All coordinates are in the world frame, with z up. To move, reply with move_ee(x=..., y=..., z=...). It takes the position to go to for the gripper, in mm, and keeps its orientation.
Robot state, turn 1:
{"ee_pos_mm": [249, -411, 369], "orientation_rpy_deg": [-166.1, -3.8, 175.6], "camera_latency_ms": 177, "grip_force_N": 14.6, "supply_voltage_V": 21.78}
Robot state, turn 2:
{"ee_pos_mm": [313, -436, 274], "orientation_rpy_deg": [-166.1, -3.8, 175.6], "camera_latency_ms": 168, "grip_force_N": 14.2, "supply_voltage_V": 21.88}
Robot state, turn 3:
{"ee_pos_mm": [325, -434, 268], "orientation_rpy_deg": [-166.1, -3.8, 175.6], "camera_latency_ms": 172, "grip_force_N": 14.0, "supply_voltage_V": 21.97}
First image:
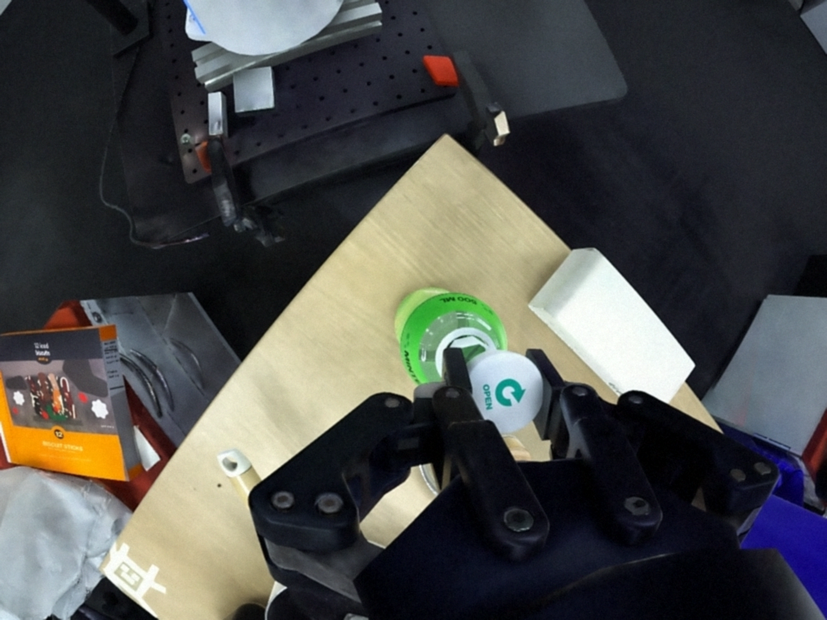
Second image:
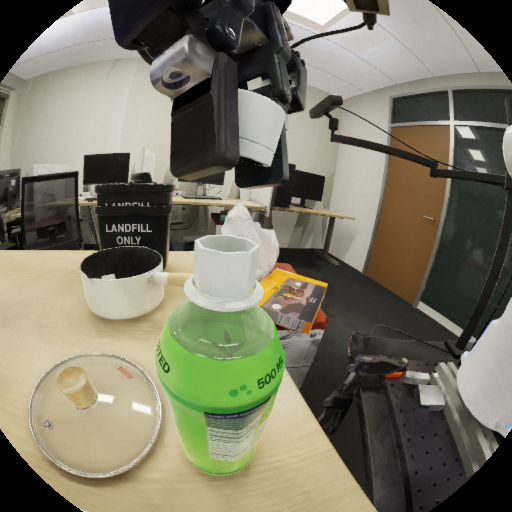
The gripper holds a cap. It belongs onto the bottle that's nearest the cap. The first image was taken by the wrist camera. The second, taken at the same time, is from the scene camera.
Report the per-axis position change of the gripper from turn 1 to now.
[76, -23, -101]

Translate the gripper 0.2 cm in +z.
move_ee(x=325, y=-434, z=270)

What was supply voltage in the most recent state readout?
21.97 V
